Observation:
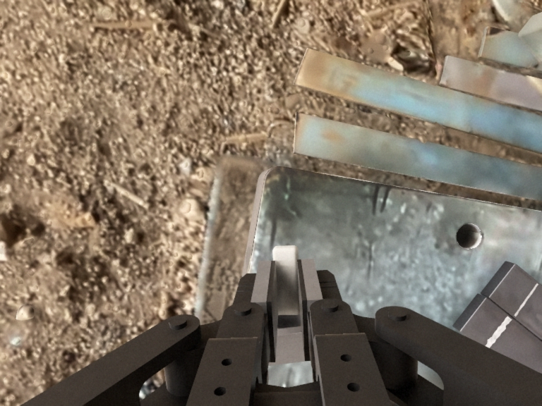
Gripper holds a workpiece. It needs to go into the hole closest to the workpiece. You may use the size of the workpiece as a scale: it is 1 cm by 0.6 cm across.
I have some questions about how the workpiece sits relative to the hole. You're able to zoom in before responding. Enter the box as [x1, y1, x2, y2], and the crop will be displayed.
[220, 190, 380, 350]
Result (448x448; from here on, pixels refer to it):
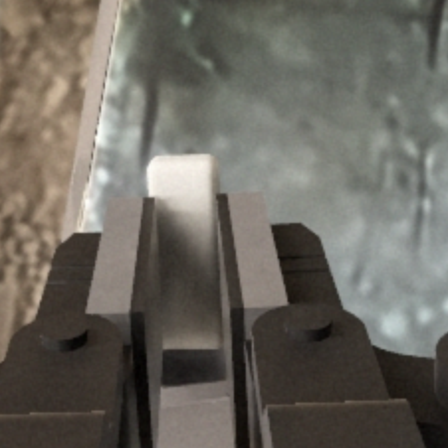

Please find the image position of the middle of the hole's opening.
[191, 364]

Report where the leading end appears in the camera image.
[192, 344]

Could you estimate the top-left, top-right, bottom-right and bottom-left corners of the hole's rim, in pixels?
[153, 351], [223, 343], [230, 378], [158, 387]

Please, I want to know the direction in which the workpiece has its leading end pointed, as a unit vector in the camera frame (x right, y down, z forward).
[0.06, 0.99, 0.10]

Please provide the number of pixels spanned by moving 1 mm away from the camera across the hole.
5.2

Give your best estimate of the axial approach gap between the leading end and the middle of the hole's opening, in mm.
7.6

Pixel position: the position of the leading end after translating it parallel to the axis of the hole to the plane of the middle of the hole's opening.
[194, 378]

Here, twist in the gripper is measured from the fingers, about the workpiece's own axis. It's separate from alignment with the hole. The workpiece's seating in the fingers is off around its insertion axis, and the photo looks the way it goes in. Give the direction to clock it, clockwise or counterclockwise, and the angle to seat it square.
counterclockwise, 5.7°

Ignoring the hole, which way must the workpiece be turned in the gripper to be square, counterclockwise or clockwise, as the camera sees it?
It must be turned counterclockwise in the gripper.

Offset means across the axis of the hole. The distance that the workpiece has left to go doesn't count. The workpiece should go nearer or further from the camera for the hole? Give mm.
Further, 2.6 mm.

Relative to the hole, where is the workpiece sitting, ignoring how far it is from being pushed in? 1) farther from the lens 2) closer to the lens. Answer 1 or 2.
2

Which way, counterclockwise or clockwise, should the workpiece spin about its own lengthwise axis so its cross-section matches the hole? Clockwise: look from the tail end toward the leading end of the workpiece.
Counterclockwise

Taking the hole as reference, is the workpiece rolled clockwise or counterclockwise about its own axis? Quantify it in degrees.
12.2° clockwise

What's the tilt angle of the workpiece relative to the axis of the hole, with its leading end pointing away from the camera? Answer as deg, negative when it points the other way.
-27.1

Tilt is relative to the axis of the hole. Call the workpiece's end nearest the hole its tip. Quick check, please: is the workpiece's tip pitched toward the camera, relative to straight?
Yes

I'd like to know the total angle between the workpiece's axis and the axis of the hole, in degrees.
27.1
